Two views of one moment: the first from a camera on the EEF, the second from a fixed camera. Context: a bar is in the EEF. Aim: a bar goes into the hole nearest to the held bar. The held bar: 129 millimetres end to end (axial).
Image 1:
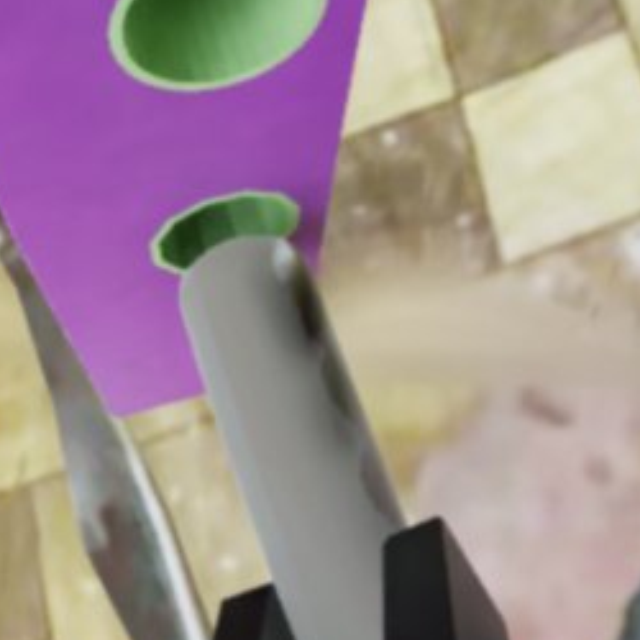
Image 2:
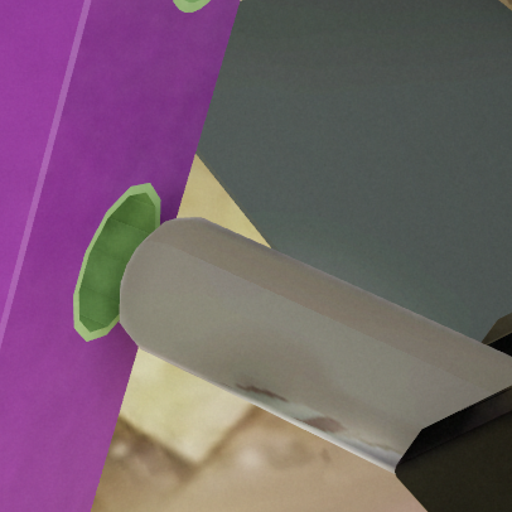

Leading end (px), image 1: [231, 247]
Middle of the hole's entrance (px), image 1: [226, 235]
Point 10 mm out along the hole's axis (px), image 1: [244, 295]
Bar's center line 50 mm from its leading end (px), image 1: [349, 580]
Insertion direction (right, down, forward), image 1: [-0.35, -0.87, 0.35]
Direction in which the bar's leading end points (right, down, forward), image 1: [-0.36, -0.89, 0.28]
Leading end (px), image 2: [134, 265]
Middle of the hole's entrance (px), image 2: [118, 262]
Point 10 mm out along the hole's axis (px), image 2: [180, 288]
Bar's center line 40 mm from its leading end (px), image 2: [395, 391]
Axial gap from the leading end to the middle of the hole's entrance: 2.3 mm
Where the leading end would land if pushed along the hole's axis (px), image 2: [119, 259]
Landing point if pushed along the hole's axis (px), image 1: [227, 233]

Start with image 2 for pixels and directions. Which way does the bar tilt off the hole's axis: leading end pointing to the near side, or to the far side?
Near side

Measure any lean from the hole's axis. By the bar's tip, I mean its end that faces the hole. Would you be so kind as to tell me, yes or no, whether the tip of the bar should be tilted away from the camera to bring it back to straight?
Yes

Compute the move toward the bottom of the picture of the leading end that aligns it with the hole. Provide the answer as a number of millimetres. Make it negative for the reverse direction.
+0.5

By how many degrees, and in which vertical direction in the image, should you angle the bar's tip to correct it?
3.5° down

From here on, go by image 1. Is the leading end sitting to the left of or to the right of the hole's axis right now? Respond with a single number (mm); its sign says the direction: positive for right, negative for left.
+0.3

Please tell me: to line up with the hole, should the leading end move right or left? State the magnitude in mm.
Left, 0.3 mm
